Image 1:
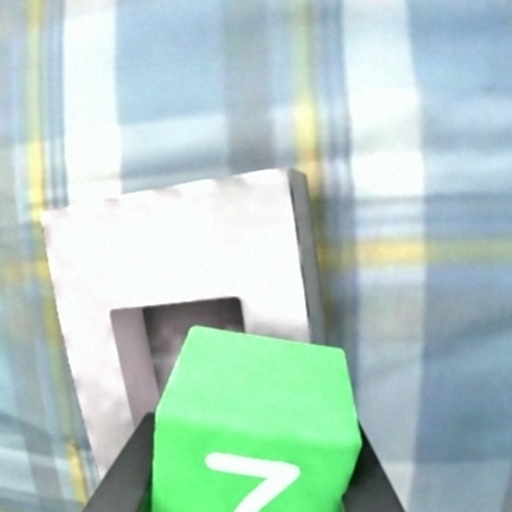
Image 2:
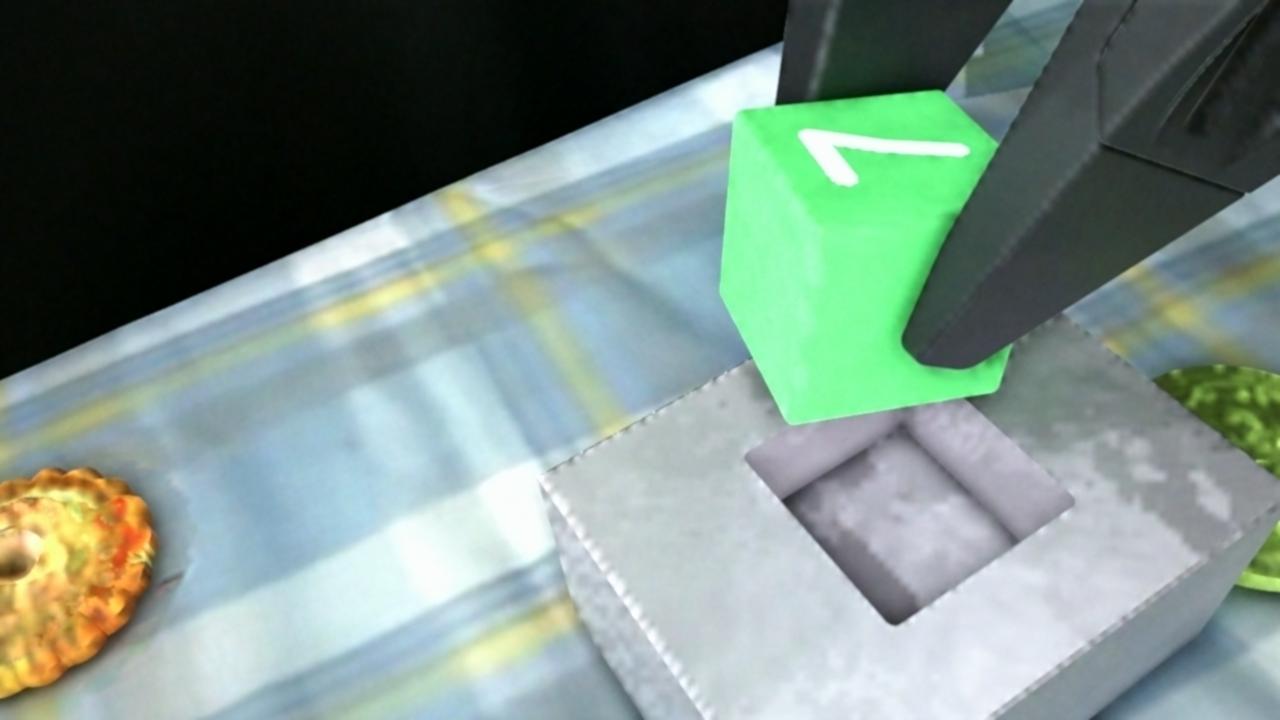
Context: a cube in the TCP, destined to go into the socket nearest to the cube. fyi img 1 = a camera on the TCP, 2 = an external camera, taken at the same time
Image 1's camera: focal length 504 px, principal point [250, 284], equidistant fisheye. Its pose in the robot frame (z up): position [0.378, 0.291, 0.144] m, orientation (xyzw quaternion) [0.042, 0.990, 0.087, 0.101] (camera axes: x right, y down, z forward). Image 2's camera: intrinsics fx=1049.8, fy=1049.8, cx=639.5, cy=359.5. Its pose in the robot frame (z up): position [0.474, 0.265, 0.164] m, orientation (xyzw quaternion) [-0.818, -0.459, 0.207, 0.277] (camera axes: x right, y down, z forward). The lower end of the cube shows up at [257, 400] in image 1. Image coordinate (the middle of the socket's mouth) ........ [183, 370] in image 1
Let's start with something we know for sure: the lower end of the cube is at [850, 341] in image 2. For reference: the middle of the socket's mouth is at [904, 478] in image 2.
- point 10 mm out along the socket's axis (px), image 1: [168, 386]
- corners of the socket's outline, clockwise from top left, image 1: [108, 309], [240, 295], [261, 430], [135, 433]
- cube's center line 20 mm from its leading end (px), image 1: [250, 462]
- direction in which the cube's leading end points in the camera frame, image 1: [0.07, -0.34, 0.94]
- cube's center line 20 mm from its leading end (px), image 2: [873, 219]
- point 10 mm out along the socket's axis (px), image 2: [913, 434]
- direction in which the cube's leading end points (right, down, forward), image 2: [-0.02, 0.77, 0.64]
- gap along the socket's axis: 8.2 mm
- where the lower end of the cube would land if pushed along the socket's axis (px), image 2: [847, 378]
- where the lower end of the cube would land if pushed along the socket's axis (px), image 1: [263, 385]

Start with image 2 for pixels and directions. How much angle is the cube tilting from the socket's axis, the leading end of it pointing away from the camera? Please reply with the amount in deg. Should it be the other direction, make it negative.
-11

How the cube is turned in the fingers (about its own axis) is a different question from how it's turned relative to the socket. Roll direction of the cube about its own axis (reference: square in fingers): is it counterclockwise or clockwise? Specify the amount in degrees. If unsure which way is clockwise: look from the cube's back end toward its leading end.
10 deg clockwise

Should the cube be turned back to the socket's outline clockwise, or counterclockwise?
counterclockwise

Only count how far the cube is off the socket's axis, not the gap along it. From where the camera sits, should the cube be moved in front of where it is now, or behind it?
in front

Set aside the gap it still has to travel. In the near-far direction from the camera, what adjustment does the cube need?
Move it nearer the camera.

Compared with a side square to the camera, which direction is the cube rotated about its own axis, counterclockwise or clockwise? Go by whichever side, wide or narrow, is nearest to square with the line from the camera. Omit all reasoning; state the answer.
counterclockwise

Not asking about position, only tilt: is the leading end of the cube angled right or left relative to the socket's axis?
left

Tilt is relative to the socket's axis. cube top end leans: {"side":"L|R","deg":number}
{"side":"R","deg":3}

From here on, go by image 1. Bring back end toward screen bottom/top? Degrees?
Toward screen top, 9°

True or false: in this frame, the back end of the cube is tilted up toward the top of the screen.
False

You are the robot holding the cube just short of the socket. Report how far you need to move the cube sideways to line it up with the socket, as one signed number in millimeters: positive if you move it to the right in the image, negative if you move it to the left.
-18.5 mm
